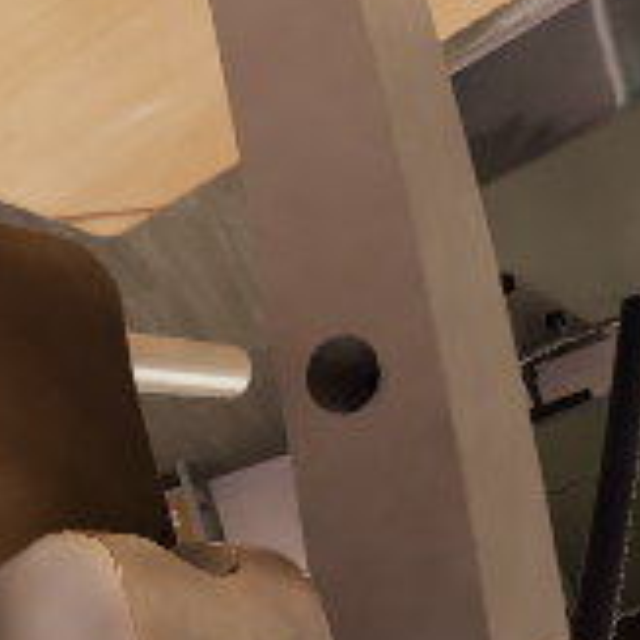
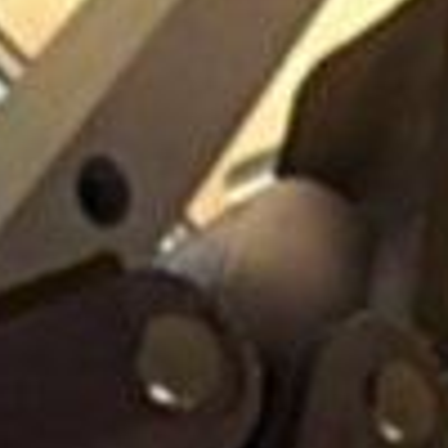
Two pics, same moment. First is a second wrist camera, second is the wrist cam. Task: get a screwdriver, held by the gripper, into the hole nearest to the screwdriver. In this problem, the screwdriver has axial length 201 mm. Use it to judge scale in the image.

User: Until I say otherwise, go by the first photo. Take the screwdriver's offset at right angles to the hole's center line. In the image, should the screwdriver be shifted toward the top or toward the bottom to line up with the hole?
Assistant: Toward the top
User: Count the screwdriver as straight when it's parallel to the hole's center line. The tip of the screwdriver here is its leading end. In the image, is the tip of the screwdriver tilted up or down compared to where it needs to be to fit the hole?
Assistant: up
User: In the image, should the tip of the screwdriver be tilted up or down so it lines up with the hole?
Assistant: down
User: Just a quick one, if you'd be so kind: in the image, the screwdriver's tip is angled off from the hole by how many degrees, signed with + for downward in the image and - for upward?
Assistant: -5°
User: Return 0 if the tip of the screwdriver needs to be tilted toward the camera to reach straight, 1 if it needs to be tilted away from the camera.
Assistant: 1
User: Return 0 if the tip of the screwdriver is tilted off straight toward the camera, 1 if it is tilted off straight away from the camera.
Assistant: 0
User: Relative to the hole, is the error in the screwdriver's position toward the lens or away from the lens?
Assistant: Toward the lens
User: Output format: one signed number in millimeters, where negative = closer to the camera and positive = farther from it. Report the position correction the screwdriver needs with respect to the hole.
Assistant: 1.8
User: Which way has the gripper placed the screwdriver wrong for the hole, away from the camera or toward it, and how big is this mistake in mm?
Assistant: Toward the camera, 1.8 mm.
